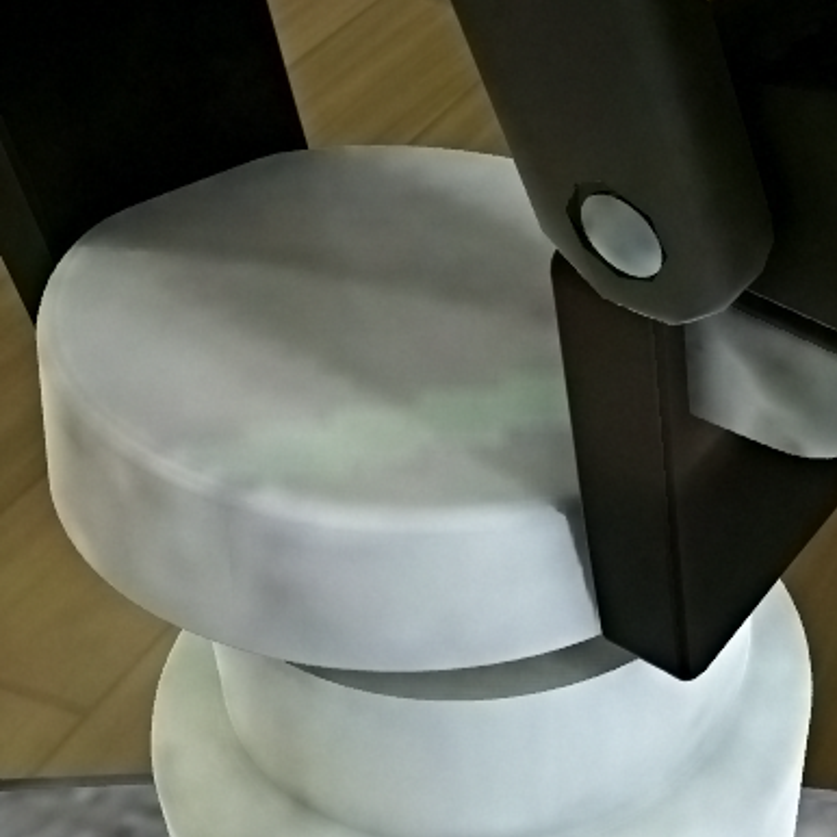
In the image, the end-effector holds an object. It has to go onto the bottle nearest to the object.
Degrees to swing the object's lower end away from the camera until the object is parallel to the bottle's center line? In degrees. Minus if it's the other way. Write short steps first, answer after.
If it were straight, the object would be seen about 46° from end-on
It's seen about 52° from end-on
Its top leans 52 - 46 = 6° away from the camera, so its lower end points towards the camera
=> 6
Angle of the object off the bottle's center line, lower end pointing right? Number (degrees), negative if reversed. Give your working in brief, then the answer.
Lower end at (425, 446)
10 mm back along its center line: (431, 336)
If it were straight, that would be at (416, 344)
The difference has a component of 15.0 px right
At about 15.31 px/mm, that's 15.0 / 15.31 = 1.0 mm
Its top leans asin(1.0 / 10) = 6° that way, so its lower end points left
=> -6
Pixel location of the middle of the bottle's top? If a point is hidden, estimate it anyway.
(490, 485)
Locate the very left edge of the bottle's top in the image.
(185, 512)
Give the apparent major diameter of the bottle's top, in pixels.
573 px
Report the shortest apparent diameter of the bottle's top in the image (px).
379 px
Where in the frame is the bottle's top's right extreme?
(760, 462)
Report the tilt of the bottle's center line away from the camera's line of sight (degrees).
45 degrees
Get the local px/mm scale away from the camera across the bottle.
9.3
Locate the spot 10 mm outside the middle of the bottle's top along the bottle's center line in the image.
(485, 388)
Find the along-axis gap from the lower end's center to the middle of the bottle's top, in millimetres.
4.0 mm
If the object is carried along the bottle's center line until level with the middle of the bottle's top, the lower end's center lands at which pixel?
(428, 484)
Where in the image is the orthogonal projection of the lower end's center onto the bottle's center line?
(488, 448)
